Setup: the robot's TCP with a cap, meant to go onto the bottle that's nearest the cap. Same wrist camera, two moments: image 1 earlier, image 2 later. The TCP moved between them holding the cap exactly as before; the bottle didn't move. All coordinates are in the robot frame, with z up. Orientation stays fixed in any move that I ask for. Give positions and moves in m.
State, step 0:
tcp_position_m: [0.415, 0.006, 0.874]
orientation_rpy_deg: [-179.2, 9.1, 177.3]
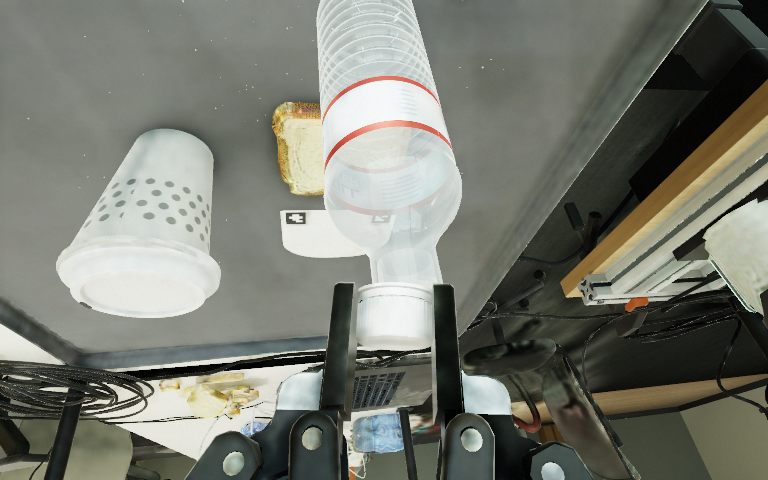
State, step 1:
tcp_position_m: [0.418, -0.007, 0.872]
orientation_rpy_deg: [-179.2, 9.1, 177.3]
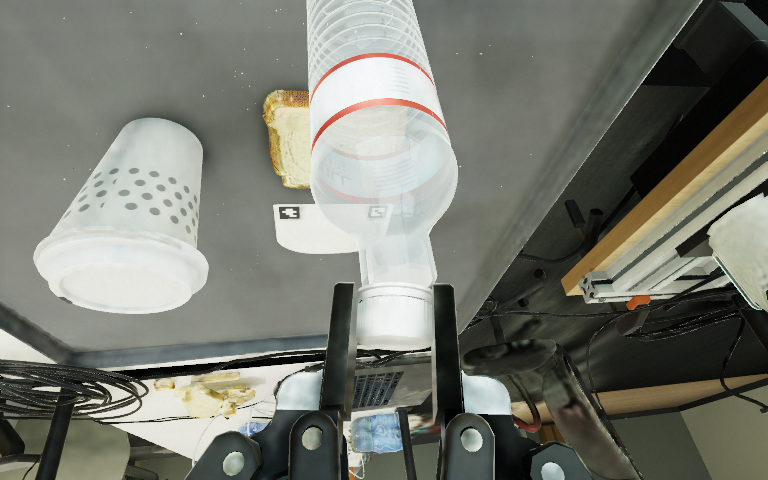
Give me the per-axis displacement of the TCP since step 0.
[0.003, -0.013, -0.002]

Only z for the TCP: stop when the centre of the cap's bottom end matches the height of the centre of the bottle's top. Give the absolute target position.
[0.418, -0.007, 0.867]

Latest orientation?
[-179.2, 9.1, 177.3]
